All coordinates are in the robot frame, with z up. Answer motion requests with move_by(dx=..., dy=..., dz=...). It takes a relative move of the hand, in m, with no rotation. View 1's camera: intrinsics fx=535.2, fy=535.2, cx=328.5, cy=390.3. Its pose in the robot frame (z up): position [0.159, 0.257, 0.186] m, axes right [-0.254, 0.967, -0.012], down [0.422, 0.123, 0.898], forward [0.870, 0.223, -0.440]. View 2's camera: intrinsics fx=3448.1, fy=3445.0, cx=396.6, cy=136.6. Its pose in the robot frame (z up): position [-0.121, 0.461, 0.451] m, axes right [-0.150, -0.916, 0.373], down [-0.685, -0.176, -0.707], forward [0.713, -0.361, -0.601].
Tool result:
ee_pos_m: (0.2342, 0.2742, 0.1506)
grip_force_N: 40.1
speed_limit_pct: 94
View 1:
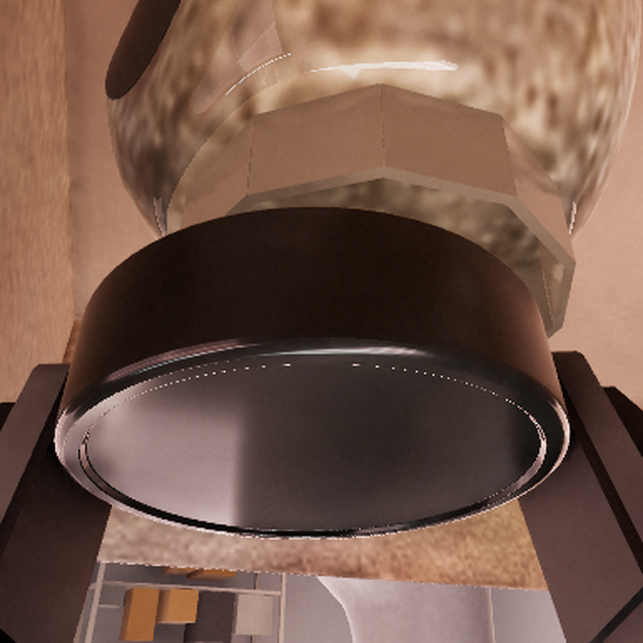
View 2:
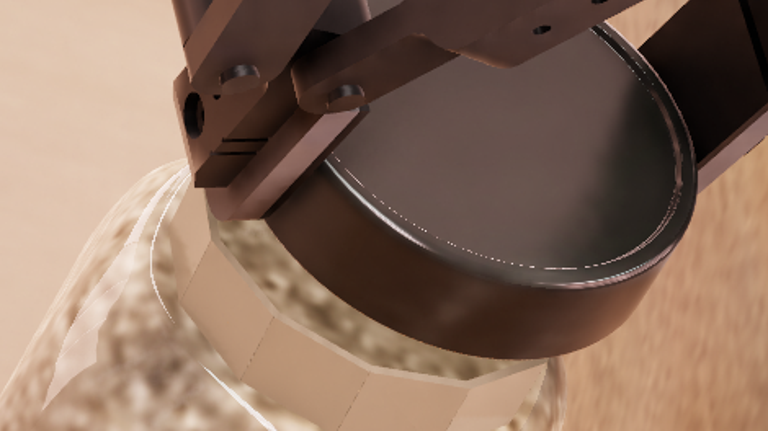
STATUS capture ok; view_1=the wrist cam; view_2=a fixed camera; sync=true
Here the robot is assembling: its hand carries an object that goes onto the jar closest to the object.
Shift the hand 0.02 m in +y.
move_by(dx=0.0000, dy=0.0200, dz=0.0000)
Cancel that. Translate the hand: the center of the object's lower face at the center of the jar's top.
move_by(dx=-0.0050, dy=0.0069, dz=-0.0070)
